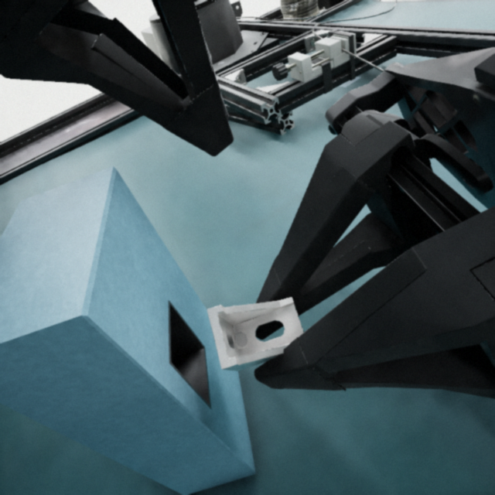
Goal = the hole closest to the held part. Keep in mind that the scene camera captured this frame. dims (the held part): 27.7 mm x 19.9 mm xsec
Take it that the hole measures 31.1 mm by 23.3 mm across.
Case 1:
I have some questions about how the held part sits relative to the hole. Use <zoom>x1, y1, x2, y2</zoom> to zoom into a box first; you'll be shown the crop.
<zoom>130, 230, 350, 450</zoom>
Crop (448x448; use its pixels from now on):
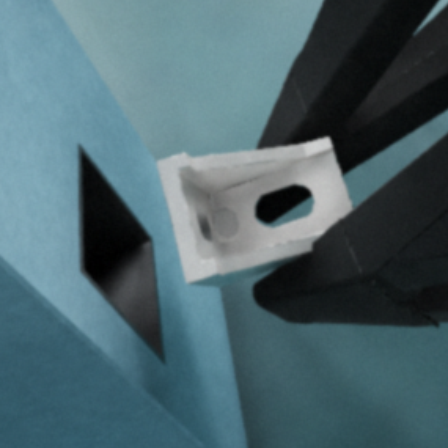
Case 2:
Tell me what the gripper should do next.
Tilt the held part's rear end 2 degrees toward the camera, pivoting on its leading end. Roll it 27 degrees clockwise, as seen from its rear end. Then push it straight in.
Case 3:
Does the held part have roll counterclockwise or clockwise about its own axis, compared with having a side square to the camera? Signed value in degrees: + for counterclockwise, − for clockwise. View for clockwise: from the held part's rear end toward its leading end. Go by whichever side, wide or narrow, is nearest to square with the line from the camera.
-7
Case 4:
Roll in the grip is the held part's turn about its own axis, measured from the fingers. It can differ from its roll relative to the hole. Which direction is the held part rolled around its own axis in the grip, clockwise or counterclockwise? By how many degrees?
counterclockwise, 26 degrees
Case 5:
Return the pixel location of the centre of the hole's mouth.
[122, 254]
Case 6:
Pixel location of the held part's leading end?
[189, 228]
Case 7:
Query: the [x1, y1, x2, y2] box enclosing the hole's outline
[81, 147, 162, 356]
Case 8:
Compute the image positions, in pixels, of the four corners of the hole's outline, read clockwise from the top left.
[81, 147], [150, 239], [162, 356], [84, 273]
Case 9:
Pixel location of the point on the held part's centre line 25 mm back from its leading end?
[331, 182]
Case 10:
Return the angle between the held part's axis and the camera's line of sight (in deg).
80 degrees
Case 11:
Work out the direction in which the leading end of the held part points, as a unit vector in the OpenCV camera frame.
[-0.95, 0.31, 0.03]
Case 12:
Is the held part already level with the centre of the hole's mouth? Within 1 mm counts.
no
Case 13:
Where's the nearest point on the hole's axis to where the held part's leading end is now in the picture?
[189, 231]
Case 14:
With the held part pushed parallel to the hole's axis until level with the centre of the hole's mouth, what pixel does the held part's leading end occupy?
[121, 250]
